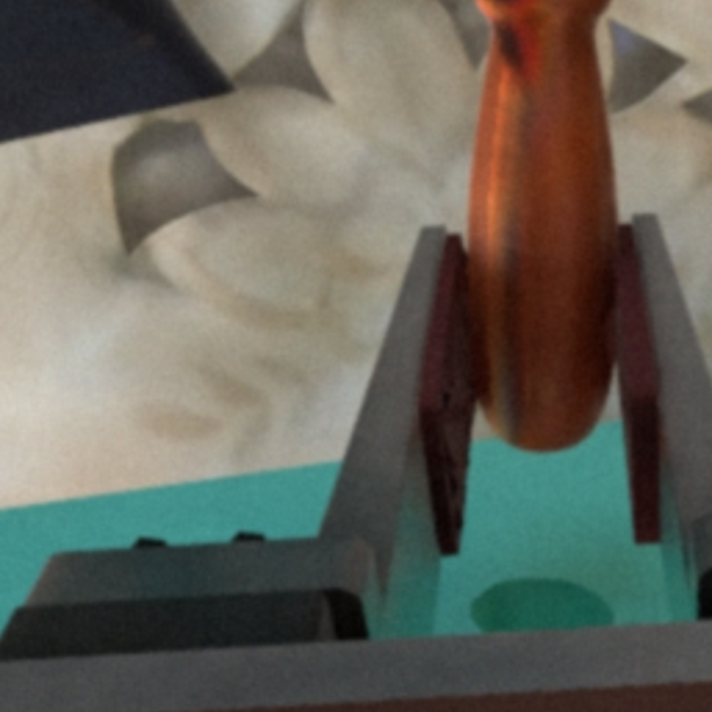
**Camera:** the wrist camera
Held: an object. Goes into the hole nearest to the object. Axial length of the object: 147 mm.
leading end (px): (542, 441)
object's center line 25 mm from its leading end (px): (543, 272)
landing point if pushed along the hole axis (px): (527, 620)
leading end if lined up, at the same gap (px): (558, 436)
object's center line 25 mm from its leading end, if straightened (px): (557, 268)
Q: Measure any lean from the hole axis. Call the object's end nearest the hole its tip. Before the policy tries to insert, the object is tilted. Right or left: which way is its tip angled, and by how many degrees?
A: Right, 4 degrees
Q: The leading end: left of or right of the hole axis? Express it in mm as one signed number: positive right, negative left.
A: -2.1
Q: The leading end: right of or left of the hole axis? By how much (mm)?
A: 2.1 mm left
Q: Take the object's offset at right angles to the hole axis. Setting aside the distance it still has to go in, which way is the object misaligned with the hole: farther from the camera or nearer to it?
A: Nearer
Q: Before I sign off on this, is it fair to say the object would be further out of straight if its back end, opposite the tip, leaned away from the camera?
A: No
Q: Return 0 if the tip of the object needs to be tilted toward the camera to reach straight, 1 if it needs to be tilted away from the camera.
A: 0
